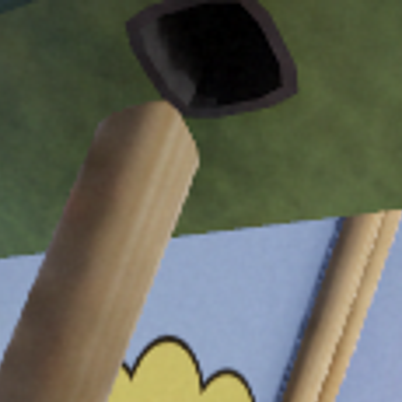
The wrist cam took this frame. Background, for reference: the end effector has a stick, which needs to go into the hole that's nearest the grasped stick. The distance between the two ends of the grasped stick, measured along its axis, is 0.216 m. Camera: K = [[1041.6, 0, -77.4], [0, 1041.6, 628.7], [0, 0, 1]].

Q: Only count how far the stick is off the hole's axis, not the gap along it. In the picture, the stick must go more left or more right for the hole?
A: More right
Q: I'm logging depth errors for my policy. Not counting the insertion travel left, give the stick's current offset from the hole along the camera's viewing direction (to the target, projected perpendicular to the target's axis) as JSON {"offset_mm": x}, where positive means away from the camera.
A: {"offset_mm": 3}
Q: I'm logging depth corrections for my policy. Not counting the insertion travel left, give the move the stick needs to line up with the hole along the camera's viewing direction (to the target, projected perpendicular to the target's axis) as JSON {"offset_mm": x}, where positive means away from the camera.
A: {"offset_mm": -3}
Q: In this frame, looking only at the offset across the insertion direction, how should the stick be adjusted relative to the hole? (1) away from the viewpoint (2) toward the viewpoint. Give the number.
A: 2
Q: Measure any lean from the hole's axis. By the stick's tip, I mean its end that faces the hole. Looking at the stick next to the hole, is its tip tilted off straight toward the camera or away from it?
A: Its tip is tilted off away from the camera.
